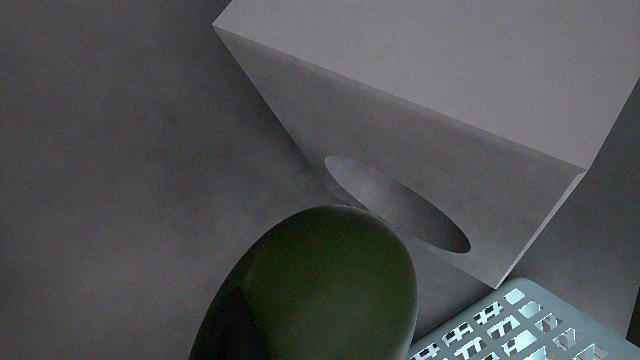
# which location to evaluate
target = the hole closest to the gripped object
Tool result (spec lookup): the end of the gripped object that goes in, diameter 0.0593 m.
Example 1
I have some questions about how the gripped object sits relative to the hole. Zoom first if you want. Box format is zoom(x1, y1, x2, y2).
zoom(170, 30, 500, 360)
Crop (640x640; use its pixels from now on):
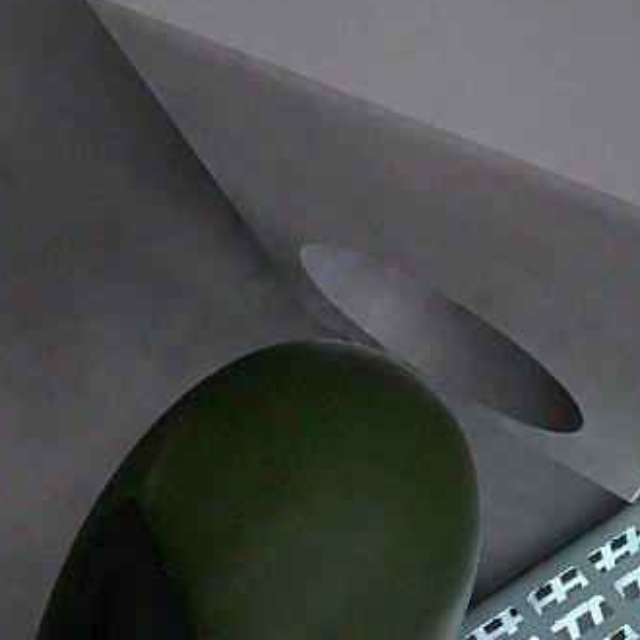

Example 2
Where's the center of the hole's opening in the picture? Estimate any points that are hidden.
(431, 341)

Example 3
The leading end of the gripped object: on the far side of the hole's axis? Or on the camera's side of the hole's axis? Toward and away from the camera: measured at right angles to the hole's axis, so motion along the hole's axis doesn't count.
Camera's side

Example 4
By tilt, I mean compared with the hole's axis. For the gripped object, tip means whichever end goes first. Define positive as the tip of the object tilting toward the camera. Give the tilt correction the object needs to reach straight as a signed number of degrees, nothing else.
-5.3

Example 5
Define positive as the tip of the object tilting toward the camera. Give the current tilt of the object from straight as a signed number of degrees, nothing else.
5.3

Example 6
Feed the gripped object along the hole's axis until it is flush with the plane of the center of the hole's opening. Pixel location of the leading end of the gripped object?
(428, 328)

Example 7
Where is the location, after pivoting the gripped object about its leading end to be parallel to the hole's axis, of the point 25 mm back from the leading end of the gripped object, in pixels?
(328, 481)

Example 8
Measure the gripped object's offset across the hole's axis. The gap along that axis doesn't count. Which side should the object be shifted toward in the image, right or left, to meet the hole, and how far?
Right, 2 mm

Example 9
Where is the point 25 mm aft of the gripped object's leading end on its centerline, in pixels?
(328, 481)

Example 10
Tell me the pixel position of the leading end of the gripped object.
(404, 365)

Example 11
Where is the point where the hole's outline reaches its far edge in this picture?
(414, 366)

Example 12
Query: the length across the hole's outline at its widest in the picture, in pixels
332

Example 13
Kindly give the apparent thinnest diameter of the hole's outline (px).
77
